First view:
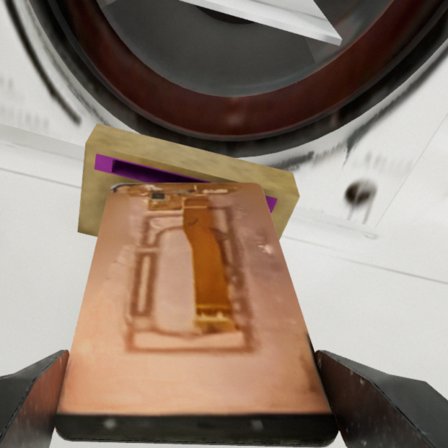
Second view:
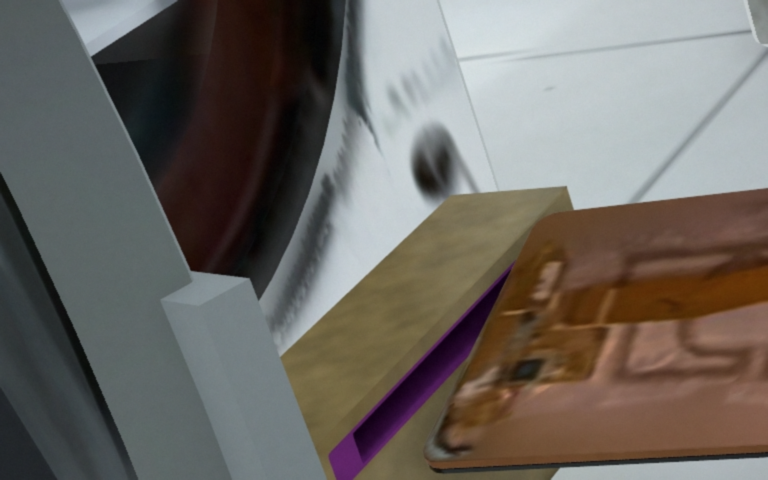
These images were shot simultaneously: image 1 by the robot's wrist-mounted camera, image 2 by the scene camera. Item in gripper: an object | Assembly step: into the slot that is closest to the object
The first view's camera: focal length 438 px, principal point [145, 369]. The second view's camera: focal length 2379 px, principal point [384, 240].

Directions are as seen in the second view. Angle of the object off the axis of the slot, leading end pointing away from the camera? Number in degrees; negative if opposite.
-3

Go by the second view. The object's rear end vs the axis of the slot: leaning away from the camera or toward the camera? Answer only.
away

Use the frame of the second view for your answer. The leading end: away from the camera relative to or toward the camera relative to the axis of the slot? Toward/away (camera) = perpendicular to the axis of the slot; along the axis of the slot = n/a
toward

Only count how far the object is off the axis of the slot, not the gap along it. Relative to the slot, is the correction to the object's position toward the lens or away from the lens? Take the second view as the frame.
Away from the lens

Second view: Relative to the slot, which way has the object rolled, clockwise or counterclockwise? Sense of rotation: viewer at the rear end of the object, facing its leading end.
counterclockwise

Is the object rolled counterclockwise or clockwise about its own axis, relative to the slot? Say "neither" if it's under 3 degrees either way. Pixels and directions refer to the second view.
counterclockwise

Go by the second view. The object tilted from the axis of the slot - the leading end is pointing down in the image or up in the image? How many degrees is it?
down, 2 degrees

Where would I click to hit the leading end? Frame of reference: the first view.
[184, 185]

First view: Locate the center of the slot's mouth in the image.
[186, 184]

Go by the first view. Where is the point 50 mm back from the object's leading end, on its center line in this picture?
[186, 237]

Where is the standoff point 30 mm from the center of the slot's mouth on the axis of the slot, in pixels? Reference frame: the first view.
[182, 211]

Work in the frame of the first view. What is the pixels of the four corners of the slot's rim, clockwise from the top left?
[112, 159], [261, 195], [256, 207], [111, 172]

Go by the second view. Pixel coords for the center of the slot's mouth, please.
[454, 347]

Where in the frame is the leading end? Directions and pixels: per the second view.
[482, 337]

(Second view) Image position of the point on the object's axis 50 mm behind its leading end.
[720, 317]

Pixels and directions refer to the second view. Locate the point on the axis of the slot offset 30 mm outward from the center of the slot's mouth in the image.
[587, 342]

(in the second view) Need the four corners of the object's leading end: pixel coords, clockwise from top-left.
[535, 219], [540, 231], [424, 466], [418, 454]

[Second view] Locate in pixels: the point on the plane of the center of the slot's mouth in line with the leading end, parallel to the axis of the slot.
[448, 338]

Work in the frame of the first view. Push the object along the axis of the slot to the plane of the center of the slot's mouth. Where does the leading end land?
[185, 178]
